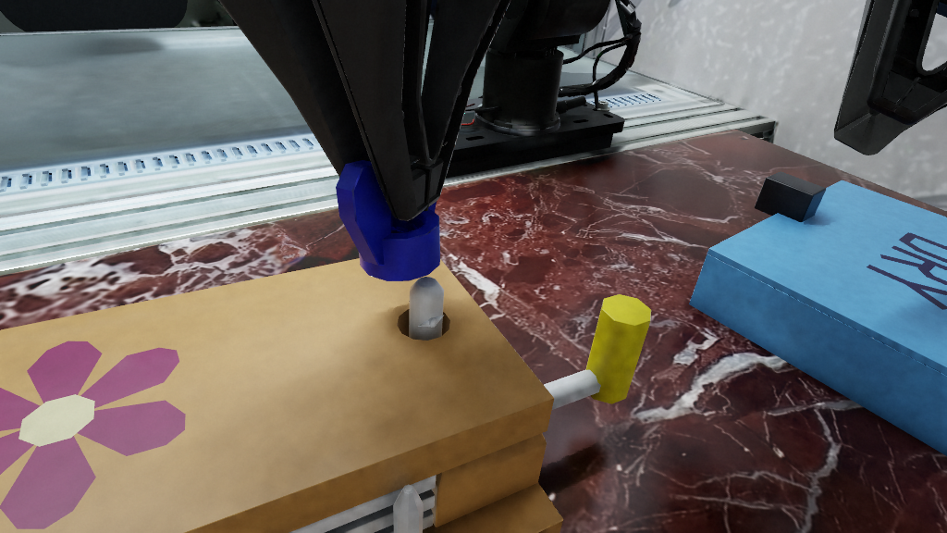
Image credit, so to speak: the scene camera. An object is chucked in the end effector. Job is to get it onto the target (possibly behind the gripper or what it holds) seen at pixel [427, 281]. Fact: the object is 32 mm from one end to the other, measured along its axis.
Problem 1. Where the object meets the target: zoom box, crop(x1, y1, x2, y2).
crop(340, 180, 460, 300)
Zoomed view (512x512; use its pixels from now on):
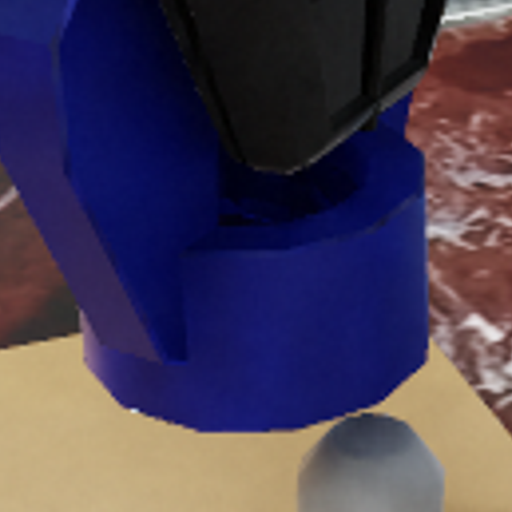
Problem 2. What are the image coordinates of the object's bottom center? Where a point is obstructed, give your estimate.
(261, 347)
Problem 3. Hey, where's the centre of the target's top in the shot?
(372, 434)
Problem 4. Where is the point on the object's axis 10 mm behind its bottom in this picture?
(251, 205)
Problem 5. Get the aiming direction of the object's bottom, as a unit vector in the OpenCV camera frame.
[-0.01, 0.86, 0.52]
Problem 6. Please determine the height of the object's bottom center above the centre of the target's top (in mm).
2.1 mm
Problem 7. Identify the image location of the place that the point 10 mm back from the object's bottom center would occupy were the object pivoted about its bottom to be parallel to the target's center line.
(260, 208)
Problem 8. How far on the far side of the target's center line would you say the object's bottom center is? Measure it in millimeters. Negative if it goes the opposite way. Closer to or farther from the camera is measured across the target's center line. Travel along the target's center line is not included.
+6.3
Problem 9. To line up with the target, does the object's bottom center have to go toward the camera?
yes
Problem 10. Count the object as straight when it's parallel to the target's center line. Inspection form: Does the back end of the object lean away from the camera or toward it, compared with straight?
The back end leans 3° away from the camera.
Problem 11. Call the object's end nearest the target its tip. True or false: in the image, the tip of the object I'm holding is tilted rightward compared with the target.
True
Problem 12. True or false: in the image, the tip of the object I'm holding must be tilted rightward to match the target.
False
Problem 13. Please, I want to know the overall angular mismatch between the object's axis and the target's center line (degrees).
4°
